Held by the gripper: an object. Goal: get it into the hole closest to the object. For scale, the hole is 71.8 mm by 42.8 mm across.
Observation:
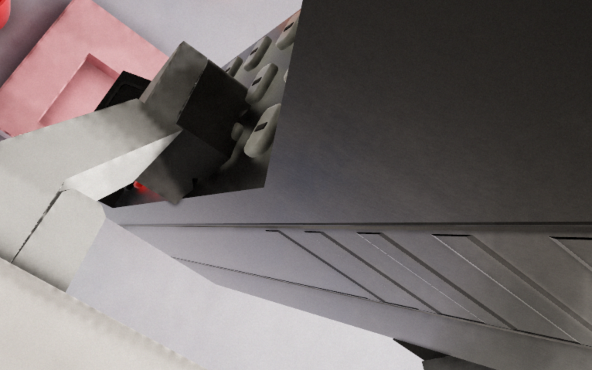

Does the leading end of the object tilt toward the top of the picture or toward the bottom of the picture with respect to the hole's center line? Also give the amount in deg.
down, 0.8°
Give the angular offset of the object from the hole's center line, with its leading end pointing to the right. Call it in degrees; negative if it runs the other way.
1.0
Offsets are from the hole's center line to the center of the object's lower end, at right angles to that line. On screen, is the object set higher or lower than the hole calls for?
lower
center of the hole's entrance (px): (126, 128)
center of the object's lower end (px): (166, 185)
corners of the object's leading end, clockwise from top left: (115, 85), (265, 188), (215, 284), (47, 181)
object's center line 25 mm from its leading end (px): (187, 180)
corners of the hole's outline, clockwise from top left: (89, 52), (205, 134), (163, 204), (36, 122)
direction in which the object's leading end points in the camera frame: [-0.39, 0.17, 0.90]
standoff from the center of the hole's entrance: 68.7 mm
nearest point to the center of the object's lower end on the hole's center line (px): (165, 99)
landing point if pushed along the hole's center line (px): (125, 193)
